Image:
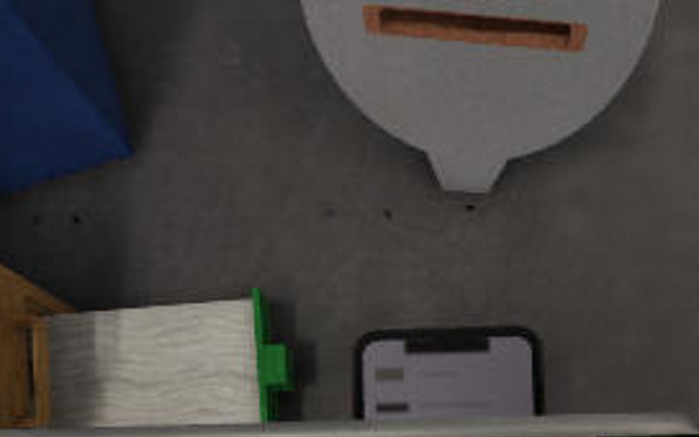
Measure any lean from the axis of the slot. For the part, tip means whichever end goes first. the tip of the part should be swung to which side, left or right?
right

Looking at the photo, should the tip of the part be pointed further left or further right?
It should be pointed further right.

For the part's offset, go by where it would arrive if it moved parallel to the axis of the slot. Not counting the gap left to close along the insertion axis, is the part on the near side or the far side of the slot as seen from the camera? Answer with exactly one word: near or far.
far

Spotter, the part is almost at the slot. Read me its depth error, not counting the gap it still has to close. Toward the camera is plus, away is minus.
-4.6 mm

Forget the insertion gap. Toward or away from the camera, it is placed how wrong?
Too far away from the camera
